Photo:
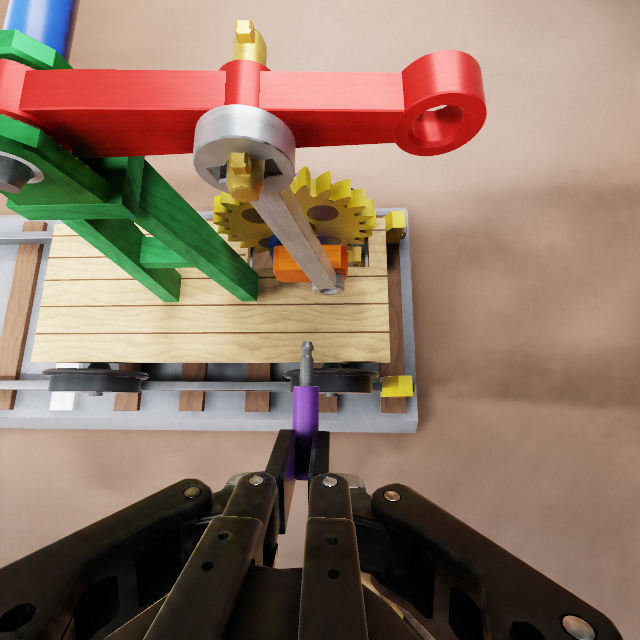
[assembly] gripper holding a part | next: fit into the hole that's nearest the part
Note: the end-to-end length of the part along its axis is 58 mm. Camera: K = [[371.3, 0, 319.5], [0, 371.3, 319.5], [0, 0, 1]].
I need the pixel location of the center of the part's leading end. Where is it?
(307,341)

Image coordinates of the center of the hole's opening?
(328,291)

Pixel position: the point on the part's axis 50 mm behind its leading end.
(305,458)

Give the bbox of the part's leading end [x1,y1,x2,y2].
[301, 341, 313, 342]

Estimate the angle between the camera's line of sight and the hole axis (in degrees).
74°

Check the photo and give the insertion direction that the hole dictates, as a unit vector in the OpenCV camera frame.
[0.00, -0.98, 0.20]

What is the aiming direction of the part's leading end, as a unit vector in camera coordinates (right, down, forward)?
[0.01, -0.98, 0.19]

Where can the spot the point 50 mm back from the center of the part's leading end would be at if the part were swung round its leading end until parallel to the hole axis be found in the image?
(306,458)

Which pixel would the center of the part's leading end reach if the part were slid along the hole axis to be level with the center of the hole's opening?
(307,292)

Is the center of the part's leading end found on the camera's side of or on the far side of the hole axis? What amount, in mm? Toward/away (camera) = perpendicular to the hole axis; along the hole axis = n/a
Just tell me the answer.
Far side, 1.9 mm

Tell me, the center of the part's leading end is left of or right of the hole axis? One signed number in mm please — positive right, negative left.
-9.4

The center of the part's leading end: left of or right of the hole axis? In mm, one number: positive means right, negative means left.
-9.4

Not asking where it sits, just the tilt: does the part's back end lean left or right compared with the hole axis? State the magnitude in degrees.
Left, 1°

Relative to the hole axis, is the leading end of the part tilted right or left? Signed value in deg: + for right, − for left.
1
